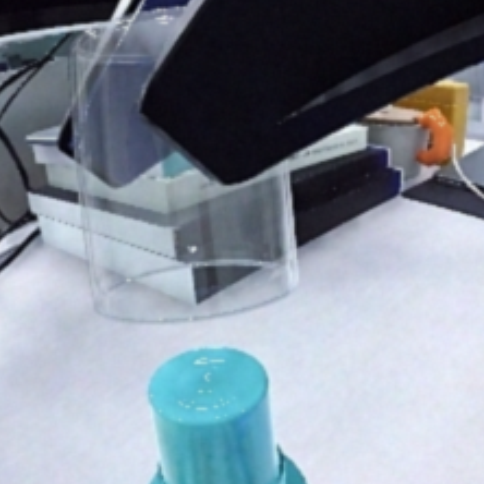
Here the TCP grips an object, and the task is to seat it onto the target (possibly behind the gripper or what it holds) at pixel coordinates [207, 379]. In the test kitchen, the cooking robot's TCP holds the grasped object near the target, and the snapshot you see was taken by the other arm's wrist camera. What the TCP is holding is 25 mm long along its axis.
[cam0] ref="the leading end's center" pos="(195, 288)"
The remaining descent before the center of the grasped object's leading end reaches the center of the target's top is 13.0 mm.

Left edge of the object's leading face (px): (95, 302)
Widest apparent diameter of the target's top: 123 px
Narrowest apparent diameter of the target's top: 77 px
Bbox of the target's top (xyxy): [146, 344, 268, 422]
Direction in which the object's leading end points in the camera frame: [0.07, 0.91, 0.40]
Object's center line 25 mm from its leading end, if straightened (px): (170, 28)
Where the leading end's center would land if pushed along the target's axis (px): (208, 388)
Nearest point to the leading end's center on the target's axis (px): (194, 280)
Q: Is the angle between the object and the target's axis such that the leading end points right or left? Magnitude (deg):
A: 0°
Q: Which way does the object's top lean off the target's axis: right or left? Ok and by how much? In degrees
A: 0°
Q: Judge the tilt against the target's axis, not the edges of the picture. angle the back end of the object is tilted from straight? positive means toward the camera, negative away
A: -12°
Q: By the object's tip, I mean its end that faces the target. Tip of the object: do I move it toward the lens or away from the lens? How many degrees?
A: Away from the lens, 12°
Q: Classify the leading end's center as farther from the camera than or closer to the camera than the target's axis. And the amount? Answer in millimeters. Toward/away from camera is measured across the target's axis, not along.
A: Closer, 1.7 mm
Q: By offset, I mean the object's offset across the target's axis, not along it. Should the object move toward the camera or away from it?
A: away
